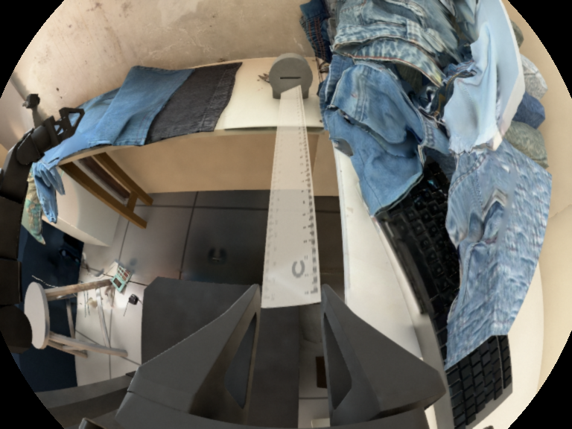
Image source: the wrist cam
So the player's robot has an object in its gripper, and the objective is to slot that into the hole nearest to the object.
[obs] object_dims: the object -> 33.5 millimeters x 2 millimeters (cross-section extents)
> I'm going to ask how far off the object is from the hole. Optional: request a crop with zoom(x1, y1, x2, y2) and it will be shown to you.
zoom(240, 60, 340, 160)
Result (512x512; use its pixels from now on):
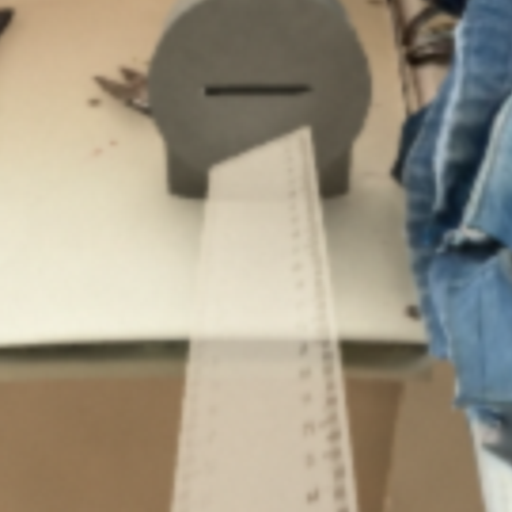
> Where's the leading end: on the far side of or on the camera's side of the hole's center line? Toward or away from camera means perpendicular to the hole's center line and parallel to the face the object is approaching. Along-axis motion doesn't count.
Far side
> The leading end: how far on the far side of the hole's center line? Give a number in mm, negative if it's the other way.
18.6
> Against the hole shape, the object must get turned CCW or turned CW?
CW
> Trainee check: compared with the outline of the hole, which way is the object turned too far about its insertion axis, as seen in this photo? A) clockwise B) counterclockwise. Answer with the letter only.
B
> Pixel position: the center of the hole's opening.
x=259, y=90
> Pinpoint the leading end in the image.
x=260, y=149
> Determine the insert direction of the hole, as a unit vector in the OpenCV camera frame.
[0.01, -0.79, 0.61]
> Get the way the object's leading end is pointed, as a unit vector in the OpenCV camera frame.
[0.02, -0.78, 0.62]
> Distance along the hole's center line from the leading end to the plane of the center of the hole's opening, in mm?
Hard to tell at this size: probably 0 to 9 mm. A closer look would settle it.
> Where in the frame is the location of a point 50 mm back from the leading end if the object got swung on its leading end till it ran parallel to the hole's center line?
x=262, y=205
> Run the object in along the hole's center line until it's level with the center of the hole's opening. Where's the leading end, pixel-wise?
x=260, y=144
